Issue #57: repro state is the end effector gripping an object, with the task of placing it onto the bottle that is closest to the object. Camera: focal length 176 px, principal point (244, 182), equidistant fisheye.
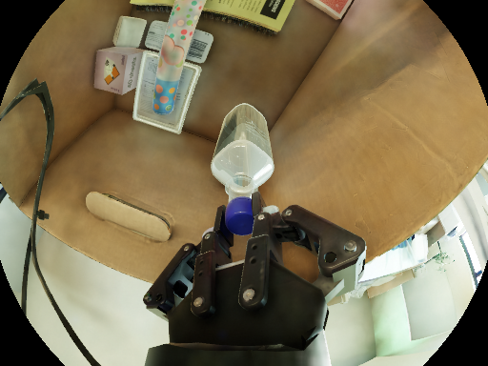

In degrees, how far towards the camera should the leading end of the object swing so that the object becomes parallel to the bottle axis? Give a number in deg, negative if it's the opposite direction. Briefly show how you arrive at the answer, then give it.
Leading end at (242, 208)
20 mm back along its center line: (242, 223)
If it were straight, that would be at (241, 227)
The difference has a component of 2.8 px closer to the camera
At about 0.62 px/mm, that's 2.8 / 0.62 = 4.5 mm
Its rear end leans asin(4.5 / 20) = 13° that way, so its leading end points farther from the camera
Answer: 13
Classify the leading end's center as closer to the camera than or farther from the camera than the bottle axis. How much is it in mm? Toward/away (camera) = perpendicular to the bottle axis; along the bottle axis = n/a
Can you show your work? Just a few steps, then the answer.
Leading end at (242, 208), bottle at (240, 203)
Gap along the axis ≈ 6.2 mm
Pushed straight on, it lands at (242, 203)
Its miss has a component of 0.0 px farther from the camera
Scale that way ≈ 0.66 px/mm
Offset = 0.0 / 0.66 = 0.0 mm
Answer: 0.0 mm
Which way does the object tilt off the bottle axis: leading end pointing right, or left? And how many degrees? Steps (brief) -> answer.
Leading end at (242, 208)
20 mm back along its center line: (242, 223)
If it were straight, that would be at (241, 227)
The difference has a component of 1.3 px right
At about 1.19 px/mm, that's 1.3 / 1.19 = 1.1 mm
Its rear end leans asin(1.1 / 20) = 3° that way, so its leading end points left
Answer: 3 degrees left
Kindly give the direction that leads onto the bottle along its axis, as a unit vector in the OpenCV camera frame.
[0.03, -0.70, 0.71]
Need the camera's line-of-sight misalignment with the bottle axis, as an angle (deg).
51
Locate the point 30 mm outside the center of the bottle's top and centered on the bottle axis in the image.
(239, 230)
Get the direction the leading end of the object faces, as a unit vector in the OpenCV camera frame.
[-0.04, -0.53, 0.85]
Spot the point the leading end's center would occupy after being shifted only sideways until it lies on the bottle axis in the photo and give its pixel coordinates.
(240, 208)
